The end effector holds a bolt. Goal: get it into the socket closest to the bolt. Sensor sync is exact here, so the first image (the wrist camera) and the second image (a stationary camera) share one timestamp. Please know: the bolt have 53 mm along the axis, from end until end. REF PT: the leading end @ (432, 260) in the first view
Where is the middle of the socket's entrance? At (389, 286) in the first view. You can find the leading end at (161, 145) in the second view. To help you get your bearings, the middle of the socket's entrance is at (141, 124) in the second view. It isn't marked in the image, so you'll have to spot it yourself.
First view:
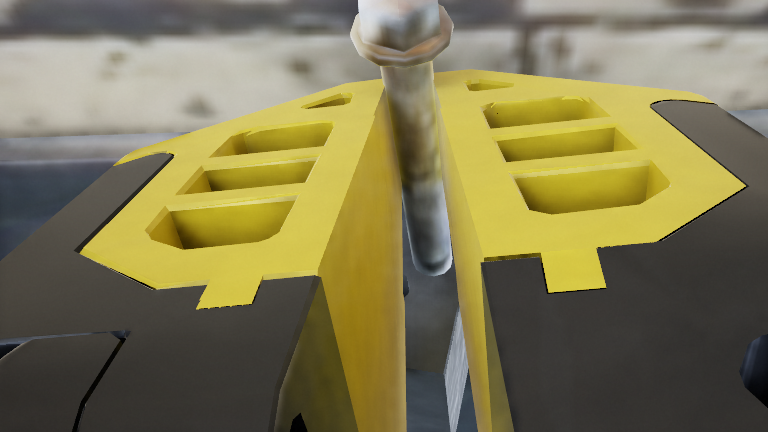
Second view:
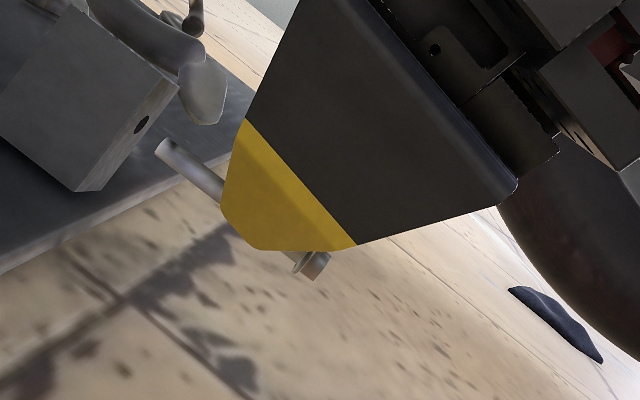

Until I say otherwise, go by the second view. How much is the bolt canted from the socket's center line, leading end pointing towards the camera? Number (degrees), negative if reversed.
+0.8
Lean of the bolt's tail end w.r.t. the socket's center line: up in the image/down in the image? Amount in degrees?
0.3° up
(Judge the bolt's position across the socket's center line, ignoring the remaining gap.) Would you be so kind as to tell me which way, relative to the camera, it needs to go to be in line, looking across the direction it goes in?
Away from the camera
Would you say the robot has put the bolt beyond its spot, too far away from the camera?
No
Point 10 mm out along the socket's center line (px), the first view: (383, 252)
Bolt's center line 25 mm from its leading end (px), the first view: (418, 157)
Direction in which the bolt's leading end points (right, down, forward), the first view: [0.12, 0.59, 0.80]
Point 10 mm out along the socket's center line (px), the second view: (170, 147)
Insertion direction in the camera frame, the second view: [-0.79, -0.62, -0.02]
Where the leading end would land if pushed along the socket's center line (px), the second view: (133, 123)
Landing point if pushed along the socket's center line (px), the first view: (435, 291)
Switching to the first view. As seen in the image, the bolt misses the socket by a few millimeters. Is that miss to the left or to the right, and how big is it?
To the right, 7.4 mm
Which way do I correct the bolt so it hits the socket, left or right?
left
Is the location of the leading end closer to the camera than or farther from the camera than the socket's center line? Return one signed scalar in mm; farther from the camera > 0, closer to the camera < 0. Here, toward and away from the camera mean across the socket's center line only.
-2.4
